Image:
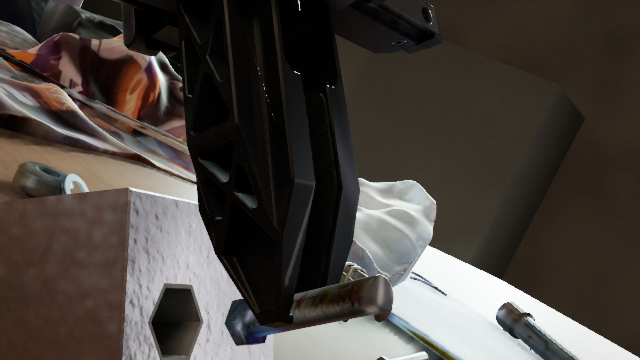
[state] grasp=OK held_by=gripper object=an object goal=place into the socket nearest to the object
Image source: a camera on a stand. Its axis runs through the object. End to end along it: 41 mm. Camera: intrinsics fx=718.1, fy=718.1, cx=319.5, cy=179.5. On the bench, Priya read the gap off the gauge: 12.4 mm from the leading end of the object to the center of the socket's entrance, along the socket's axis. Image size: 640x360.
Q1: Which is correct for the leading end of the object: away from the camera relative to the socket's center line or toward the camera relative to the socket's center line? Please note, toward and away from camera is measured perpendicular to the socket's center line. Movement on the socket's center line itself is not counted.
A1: away
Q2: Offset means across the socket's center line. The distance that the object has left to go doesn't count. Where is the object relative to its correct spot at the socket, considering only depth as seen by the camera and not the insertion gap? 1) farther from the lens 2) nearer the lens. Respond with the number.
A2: 1
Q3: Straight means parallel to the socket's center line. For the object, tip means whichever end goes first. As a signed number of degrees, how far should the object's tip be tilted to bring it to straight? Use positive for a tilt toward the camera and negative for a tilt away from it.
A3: +11°
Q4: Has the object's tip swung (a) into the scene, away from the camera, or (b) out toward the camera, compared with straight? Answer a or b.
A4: a
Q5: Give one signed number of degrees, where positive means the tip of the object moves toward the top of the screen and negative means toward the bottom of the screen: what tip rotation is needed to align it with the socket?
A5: 9
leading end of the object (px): (242, 323)
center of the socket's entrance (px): (177, 322)
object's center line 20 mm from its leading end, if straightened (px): (317, 324)
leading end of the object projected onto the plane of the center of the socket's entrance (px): (200, 322)
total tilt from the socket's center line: 14 degrees
